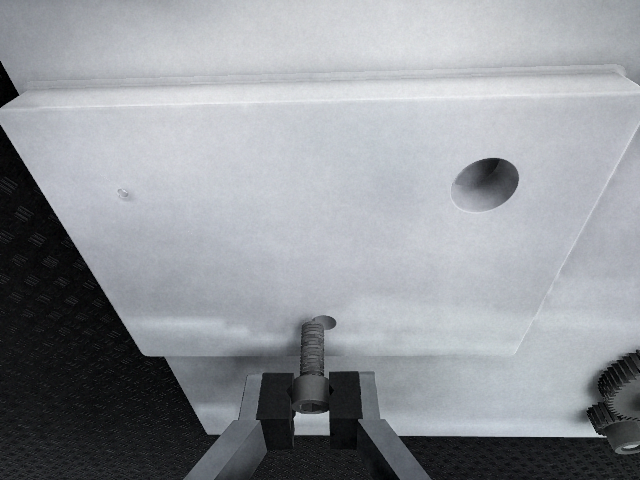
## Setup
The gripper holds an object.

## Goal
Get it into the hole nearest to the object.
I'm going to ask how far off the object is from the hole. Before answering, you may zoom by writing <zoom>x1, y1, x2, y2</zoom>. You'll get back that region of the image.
<zoom>240, 280, 360, 400</zoom>
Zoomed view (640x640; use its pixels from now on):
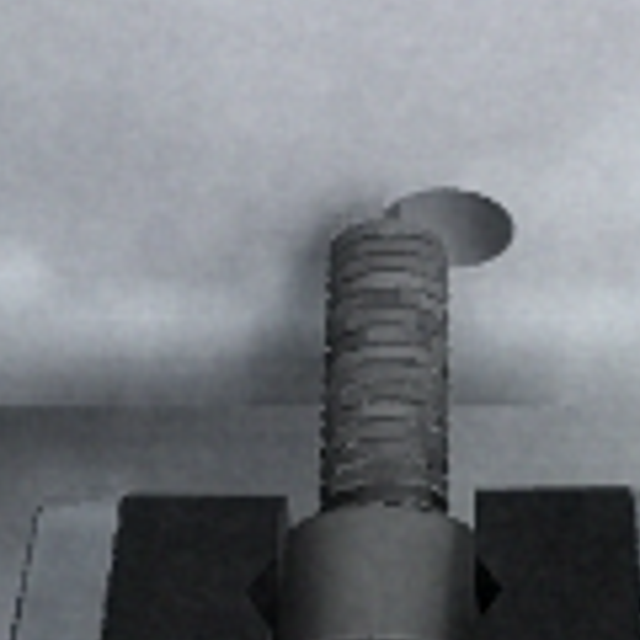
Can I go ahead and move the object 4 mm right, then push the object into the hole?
Not yet. Tilt the object's back end 6° closer to the camera, pivoting on its leading end. Then make that move, and guide it straight in.
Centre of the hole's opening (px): (446, 231)
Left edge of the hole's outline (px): (380, 229)
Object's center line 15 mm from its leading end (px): (384, 463)
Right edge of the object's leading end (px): (449, 252)
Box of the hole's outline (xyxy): [382, 191, 511, 270]
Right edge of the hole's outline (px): (512, 233)
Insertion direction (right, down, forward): [0.02, -0.66, 0.75]
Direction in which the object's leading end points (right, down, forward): [0.01, -0.73, 0.68]
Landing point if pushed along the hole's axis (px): (390, 228)
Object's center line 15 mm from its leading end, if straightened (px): (380, 451)
